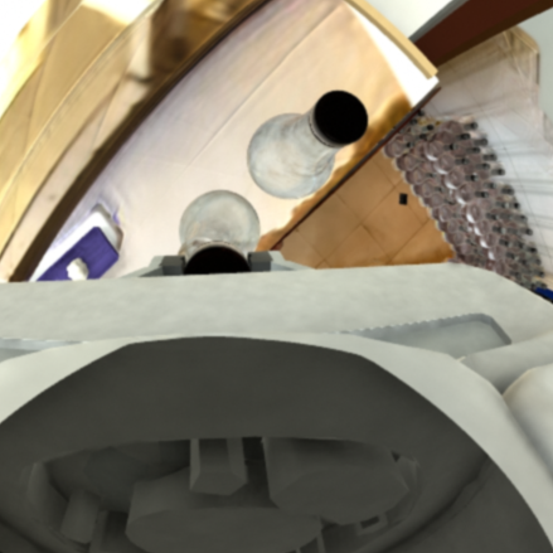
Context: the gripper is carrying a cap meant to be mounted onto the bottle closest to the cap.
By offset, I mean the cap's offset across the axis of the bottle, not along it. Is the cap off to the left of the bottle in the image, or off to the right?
It's off to the right.

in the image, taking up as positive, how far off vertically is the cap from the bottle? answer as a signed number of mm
+2 mm

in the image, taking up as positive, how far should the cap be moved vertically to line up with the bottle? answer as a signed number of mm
-2 mm

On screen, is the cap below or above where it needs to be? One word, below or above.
above
